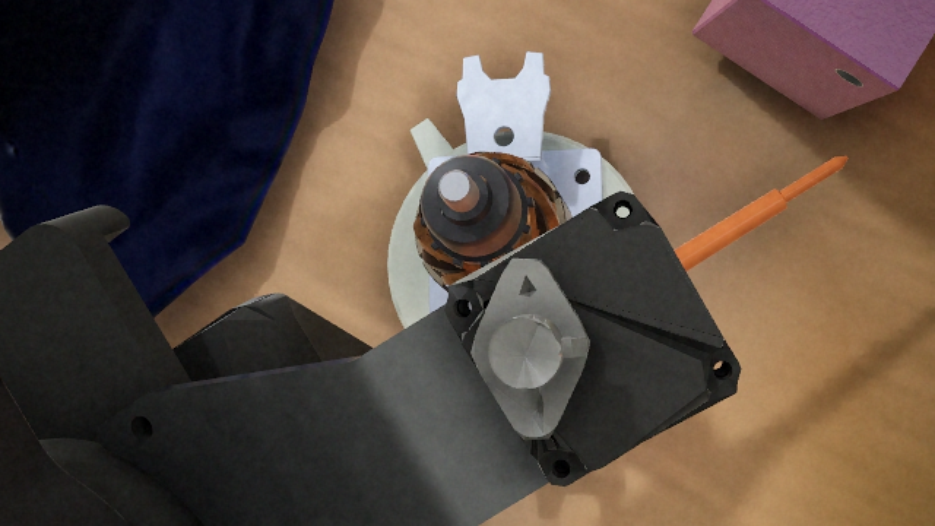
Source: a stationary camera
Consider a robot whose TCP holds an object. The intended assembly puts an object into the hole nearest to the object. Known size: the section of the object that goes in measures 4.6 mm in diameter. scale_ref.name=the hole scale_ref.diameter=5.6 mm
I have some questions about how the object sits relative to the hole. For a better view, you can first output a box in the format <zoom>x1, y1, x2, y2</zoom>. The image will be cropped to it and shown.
<zoom>635, 0, 935, 300</zoom>
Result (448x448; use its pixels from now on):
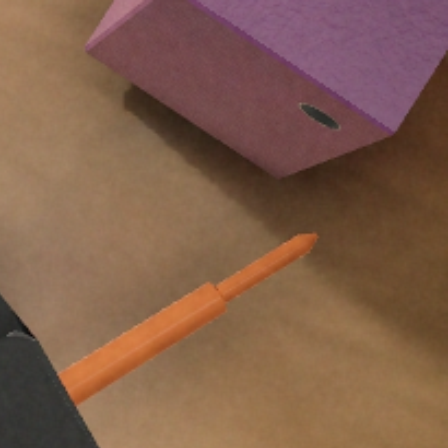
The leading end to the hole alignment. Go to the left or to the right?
Left
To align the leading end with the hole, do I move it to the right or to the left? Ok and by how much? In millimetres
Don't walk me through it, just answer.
7.7 mm left
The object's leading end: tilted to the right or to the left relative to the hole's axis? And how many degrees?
25° right
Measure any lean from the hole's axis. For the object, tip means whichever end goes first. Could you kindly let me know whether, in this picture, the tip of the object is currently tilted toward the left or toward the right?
The tip is tilted toward the right.
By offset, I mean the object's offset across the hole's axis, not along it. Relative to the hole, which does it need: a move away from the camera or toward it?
toward
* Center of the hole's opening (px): x=319, y=116
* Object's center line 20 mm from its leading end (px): x=183, y=318
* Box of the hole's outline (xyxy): [300, 103, 339, 129]
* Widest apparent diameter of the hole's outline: 45 px
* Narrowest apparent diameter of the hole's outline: 11 px
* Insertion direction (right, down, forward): [0.54, -0.84, 0.05]
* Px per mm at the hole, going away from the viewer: 1.9
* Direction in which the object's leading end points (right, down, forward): [0.85, -0.52, 0.05]
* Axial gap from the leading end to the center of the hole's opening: 12.6 mm
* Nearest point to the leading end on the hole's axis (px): x=266, y=199
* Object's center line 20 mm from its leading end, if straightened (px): x=232, y=368
